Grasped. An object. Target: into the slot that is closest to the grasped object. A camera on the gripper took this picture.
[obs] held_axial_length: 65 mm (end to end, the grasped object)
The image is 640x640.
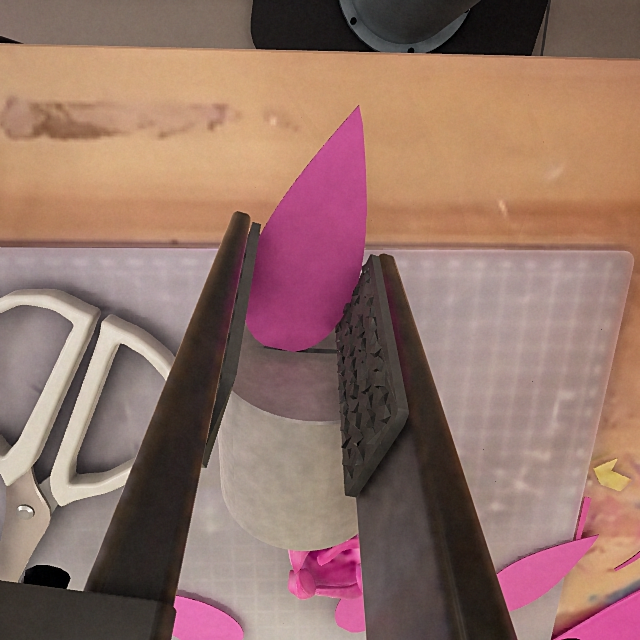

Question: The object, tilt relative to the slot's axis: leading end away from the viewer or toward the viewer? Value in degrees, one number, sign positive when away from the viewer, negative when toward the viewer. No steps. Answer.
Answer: 3.3
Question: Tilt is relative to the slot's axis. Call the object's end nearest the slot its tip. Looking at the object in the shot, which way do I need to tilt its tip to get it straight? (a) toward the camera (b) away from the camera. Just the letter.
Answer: a
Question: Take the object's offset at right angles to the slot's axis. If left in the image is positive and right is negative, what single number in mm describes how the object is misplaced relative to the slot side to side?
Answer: +9 mm
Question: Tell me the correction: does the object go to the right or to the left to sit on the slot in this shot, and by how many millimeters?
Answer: To the right, 9 millimeters
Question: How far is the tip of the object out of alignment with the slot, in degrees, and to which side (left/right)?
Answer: 12.4 degrees, left
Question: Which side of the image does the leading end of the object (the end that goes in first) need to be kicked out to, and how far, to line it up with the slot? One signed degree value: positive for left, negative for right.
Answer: -12.4°
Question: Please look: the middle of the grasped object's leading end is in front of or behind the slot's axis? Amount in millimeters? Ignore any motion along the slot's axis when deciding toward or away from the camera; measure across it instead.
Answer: in front, 3 mm
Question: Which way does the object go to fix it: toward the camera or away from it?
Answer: Away from the camera, 3 mm.
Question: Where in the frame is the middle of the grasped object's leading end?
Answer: (279, 348)
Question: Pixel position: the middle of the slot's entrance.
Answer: (313, 350)
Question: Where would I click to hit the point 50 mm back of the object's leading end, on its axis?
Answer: (336, 176)
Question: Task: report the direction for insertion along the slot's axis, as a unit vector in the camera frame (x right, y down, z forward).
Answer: [-0.07, 0.81, 0.58]
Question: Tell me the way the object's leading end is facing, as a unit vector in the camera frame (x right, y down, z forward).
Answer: [-0.28, 0.75, 0.60]
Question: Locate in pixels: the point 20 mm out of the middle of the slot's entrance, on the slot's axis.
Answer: (318, 288)
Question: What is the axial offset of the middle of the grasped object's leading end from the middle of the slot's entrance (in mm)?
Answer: 3 mm
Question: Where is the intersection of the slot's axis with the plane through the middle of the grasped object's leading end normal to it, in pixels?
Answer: (313, 343)
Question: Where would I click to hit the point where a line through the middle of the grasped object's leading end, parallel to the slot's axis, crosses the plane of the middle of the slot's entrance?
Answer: (278, 355)
